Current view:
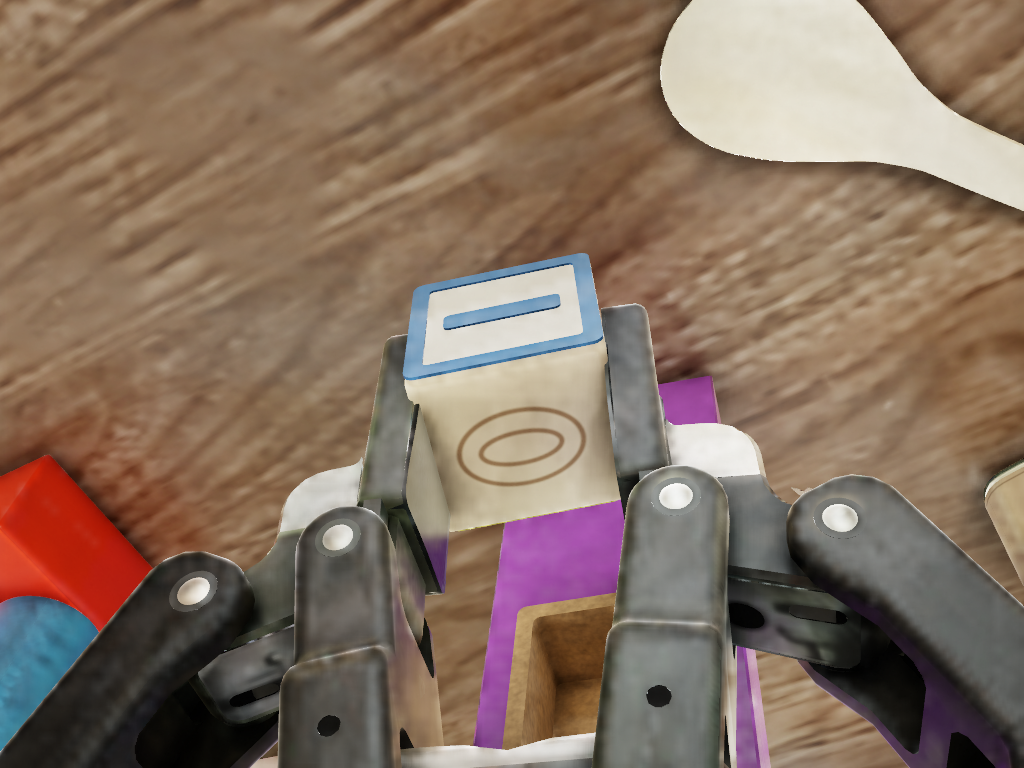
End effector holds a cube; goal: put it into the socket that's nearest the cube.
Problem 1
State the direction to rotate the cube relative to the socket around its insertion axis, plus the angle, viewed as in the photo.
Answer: clockwise, 6°
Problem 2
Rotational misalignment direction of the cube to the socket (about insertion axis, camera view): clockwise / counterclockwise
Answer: counterclockwise
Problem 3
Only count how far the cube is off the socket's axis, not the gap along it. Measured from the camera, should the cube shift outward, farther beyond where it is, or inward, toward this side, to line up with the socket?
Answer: Inward
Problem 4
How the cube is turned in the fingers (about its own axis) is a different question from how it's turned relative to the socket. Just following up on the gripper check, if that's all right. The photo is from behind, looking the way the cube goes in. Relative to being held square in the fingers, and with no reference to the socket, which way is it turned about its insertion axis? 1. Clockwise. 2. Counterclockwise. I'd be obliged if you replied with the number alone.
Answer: 2
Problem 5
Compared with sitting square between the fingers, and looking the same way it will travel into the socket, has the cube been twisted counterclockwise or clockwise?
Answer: counterclockwise
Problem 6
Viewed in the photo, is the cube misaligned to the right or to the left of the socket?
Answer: Left
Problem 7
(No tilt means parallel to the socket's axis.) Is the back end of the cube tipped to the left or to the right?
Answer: right
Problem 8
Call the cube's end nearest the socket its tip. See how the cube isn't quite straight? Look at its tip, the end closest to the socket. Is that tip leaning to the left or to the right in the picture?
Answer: Left
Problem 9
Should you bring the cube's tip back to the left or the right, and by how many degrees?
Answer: The right, 3°
